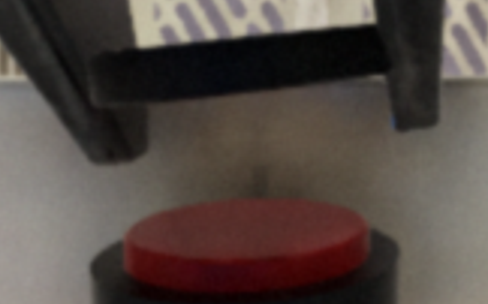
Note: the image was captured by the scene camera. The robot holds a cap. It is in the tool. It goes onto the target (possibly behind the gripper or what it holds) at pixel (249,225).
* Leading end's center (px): (253, 87)
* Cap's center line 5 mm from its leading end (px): (249, 49)
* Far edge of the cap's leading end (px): (254, 83)
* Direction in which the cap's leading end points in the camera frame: [0.11, 0.99, -0.02]
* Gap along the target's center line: 17.5 mm
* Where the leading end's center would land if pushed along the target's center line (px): (253, 219)
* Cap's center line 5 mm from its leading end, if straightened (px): (253, 49)
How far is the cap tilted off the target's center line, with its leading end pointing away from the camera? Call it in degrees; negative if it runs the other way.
-6
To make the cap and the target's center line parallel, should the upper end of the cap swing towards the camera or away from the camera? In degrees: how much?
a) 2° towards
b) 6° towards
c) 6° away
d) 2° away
b
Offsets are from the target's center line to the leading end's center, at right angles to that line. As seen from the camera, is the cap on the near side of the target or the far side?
far
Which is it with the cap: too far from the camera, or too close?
Too far from the camera, 3.2 mm.
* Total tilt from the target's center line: 8°
